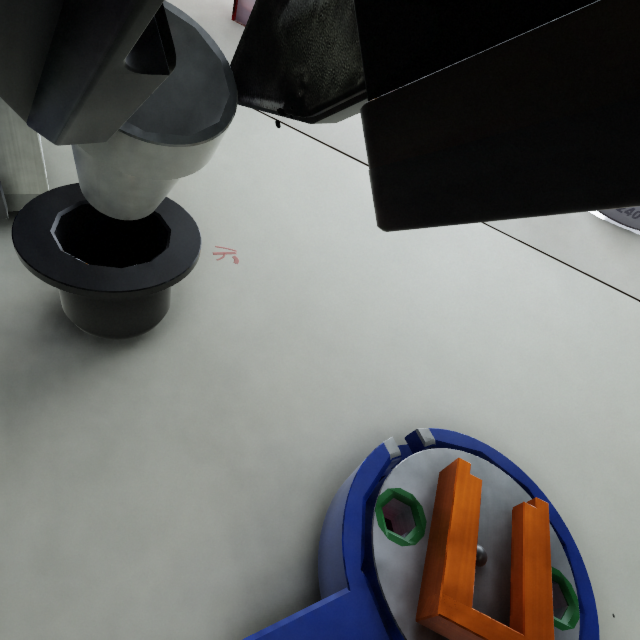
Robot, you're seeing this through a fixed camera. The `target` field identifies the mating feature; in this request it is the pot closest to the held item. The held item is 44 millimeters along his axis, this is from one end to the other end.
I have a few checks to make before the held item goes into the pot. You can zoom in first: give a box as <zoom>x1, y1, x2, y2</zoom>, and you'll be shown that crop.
<zoom>0, 70, 330, 400</zoom>
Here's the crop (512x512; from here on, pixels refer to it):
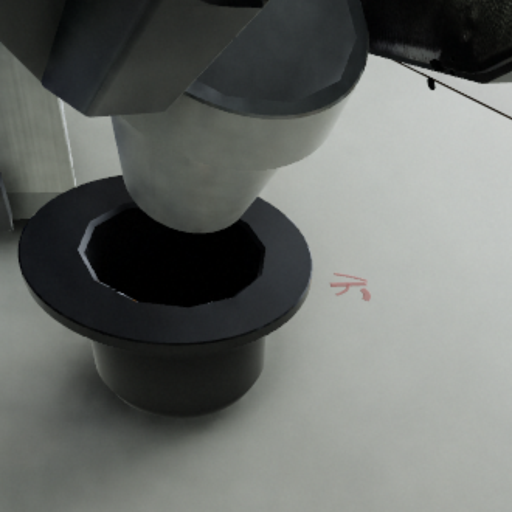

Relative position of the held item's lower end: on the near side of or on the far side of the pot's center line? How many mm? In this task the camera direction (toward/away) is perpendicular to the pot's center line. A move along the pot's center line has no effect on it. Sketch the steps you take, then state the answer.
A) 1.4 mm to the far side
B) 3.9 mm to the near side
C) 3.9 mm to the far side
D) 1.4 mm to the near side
Leading end at [188, 180], pot at [177, 248]
Gap along the axis ≈ 16.3 mm
Pushed straight in, it lands at [192, 254]
Its miss has a component of 4.9 px to the near side
Scale that way ≈ 3.4 px/mm
Offset = 4.9 / 3.4 = 1.4 mm
So: D

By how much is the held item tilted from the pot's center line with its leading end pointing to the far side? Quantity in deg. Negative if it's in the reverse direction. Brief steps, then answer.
If it were straight, the held item would be seen about 56° from end-on
It's seen about 31° from end-on
Its rear end leans 56 - 31 = 25° to the near side, so its leading end points to the far side
So: 25

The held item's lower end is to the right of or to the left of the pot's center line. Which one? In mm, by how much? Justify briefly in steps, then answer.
Leading end at [188, 180], pot at [177, 248]
Gap along the axis ≈ 16.3 mm
Pushed straight in, it lands at [192, 254]
Its miss has a component of 14.5 px right
Scale that way ≈ 5.81 px/mm
Offset = 14.5 / 5.81 = 2.5 mm
So: Right, 2.5 mm
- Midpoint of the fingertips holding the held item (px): [223, 59]
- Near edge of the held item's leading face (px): [187, 234]
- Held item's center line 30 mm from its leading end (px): [216, 67]
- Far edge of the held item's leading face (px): [189, 128]
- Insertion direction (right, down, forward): [-0.30, 0.64, 0.71]
